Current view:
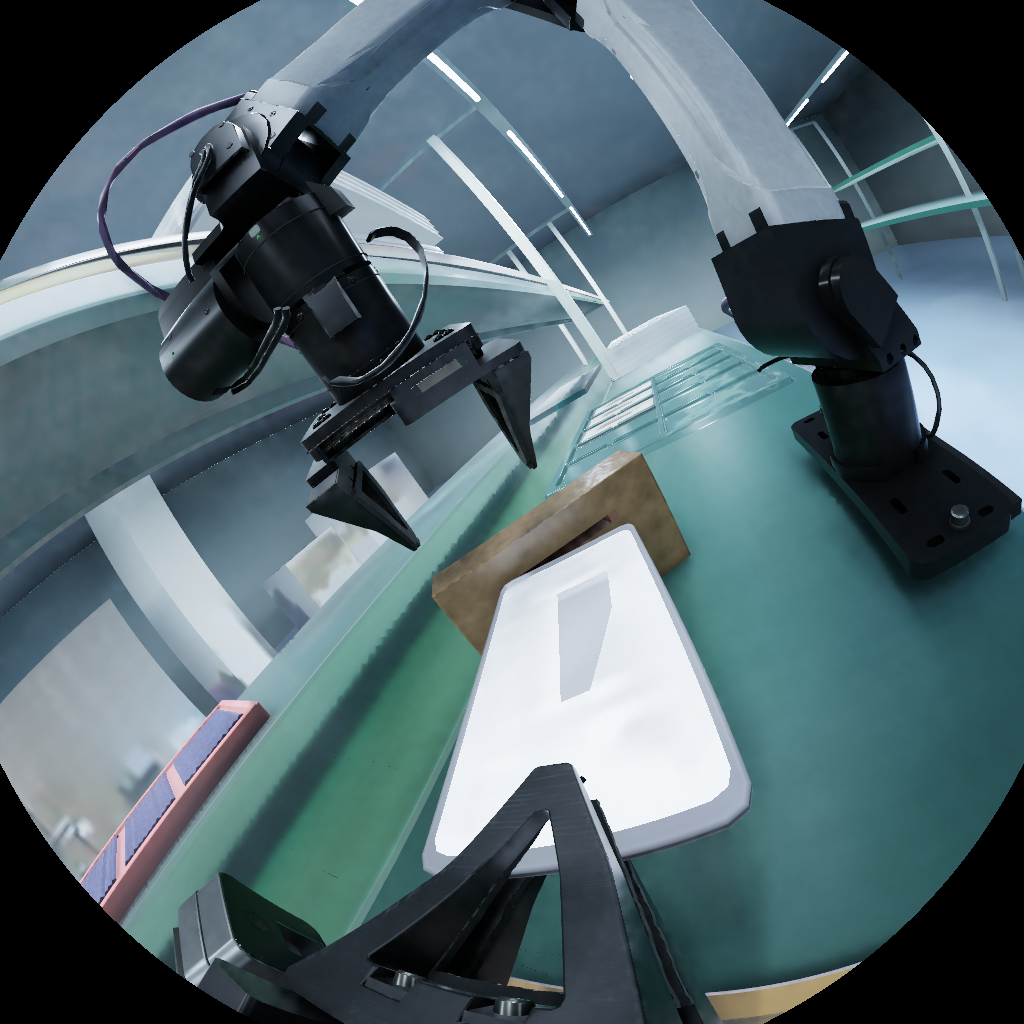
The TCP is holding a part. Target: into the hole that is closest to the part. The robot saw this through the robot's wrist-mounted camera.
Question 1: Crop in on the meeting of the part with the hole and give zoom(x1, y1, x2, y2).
zoom(450, 380, 940, 870)
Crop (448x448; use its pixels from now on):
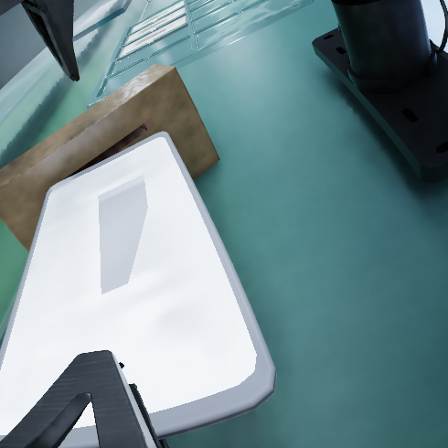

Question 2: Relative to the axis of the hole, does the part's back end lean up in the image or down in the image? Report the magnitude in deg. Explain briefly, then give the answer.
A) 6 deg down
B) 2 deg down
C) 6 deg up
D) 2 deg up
Leading end at (107, 161)
50 mm back along its center line: (108, 201)
If it were straight, that would be at (136, 191)
The difference has a component of 9.3 px down in the image
At about 1.81 px/mm, that's 9.3 / 1.81 = 5.1 mm
Its back end leans asin(5.1 / 50) = 6° that way, so its leading end points up in the image
Final answer: A

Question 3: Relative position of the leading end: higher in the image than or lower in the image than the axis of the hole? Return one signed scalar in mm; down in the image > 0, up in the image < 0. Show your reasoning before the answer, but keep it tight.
Leading end at (107, 161), hole at (97, 161)
Gap along the axis ≈ 26.8 mm
Pushed straight in, it lands at (95, 150)
Its miss has a component of 11.3 px up in the image
Scale that way ≈ 1.36 px/mm
Offset = 11.3 / 1.36 = 8.3 mm
Final answer: -8.3

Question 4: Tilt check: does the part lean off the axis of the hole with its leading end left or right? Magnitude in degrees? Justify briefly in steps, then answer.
Leading end at (107, 161)
50 mm back along its center line: (108, 201)
If it were straight, that would be at (136, 191)
The difference has a component of 26.0 px left
At about 1.87 px/mm, that's 26.0 / 1.87 = 13.9 mm
Its back end leans asin(13.9 / 50) = 16° that way, so its leading end points right
Final answer: 16 deg right

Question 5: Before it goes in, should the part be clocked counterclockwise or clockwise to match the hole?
counterclockwise

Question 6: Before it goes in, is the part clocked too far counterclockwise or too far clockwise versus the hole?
clockwise
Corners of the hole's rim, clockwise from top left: (43, 192), (144, 123), (148, 130), (48, 199)
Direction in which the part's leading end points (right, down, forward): [0.11, -0.30, 0.95]
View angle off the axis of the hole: 24 deg
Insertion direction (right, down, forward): [-0.17, -0.20, 0.97]
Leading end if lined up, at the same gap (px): (108, 174)
